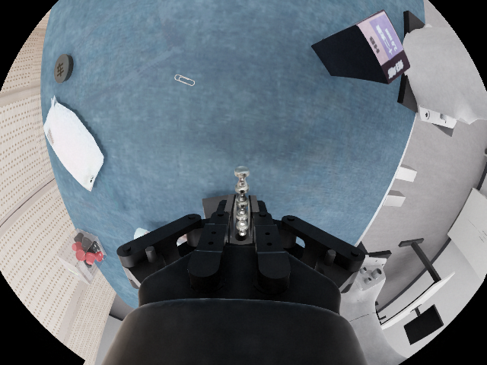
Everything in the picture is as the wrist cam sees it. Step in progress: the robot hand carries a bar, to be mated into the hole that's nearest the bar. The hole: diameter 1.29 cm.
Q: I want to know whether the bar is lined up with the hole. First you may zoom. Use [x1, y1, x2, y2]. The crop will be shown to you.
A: [180, 160, 280, 260]
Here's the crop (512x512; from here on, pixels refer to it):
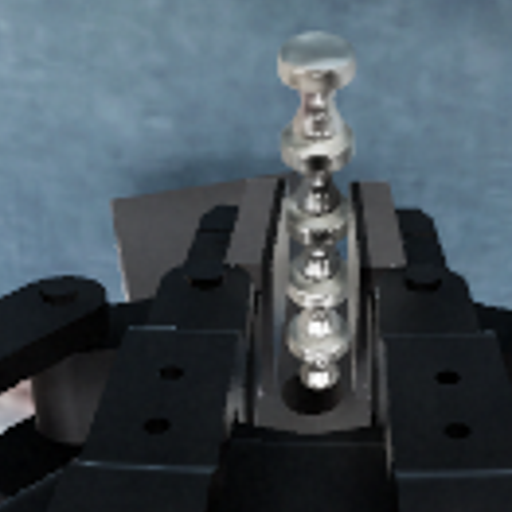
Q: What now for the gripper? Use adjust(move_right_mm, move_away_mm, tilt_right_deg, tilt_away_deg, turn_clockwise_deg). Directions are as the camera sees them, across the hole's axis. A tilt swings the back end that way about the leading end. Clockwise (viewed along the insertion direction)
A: adjust(-1.6, -1.7, 0, 6, 0)
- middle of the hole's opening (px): [311, 392]
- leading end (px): [319, 378]
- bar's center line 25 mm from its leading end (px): [318, 295]
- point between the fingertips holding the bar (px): [317, 247]
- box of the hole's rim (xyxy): [280, 371, 342, 415]
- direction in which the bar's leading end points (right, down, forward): [0.00, 0.82, 0.57]
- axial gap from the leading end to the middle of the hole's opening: 3 mm
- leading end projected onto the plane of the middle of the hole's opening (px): [319, 387]
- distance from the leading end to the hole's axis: 2 mm
